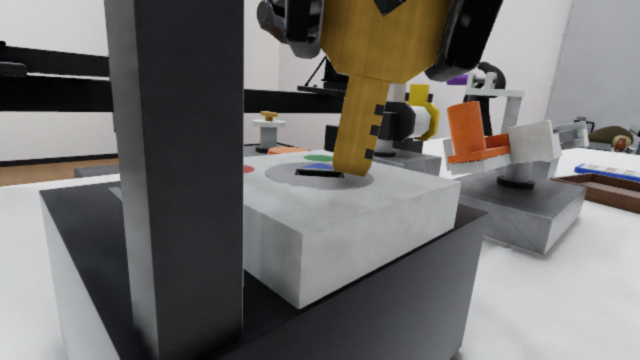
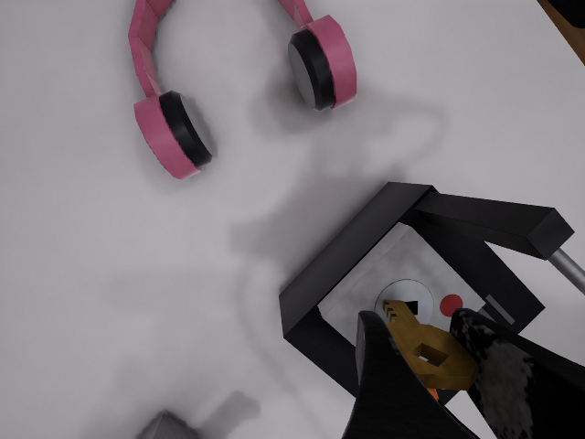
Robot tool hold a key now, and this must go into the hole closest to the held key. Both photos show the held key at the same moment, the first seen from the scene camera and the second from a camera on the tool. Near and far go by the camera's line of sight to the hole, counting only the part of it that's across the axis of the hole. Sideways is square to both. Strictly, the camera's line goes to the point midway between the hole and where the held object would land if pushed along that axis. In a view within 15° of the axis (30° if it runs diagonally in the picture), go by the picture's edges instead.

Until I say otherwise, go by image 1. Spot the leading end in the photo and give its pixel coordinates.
x=348, y=173
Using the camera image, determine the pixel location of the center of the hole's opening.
x=319, y=173
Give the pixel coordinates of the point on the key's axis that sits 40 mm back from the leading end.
x=384, y=8
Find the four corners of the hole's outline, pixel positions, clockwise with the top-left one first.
x=298, y=169, x=340, y=172, x=342, y=177, x=297, y=174
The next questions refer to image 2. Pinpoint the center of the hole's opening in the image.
x=404, y=308
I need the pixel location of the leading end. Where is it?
x=391, y=301
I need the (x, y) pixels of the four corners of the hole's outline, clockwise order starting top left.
x=392, y=303, x=416, y=302, x=416, y=313, x=392, y=315
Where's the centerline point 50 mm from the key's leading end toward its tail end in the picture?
x=436, y=373
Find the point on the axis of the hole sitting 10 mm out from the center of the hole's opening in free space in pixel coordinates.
x=414, y=318
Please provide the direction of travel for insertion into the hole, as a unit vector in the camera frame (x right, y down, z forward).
[-0.09, -0.16, 0.98]
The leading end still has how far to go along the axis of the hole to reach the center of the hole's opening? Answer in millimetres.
2 mm
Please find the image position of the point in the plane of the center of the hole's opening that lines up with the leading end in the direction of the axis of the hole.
x=389, y=300
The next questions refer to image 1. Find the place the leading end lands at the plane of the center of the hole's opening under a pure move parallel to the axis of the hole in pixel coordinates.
x=348, y=179
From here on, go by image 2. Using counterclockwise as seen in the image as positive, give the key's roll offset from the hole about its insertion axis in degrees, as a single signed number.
-4.6
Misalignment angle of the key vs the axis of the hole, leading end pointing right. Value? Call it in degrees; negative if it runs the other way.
+6.2
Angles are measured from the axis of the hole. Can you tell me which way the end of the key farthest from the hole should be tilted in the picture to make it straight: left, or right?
Right
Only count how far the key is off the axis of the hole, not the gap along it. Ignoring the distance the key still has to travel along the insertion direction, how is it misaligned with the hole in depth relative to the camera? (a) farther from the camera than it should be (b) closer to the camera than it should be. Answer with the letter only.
b
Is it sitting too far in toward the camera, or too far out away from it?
Too far in toward the camera
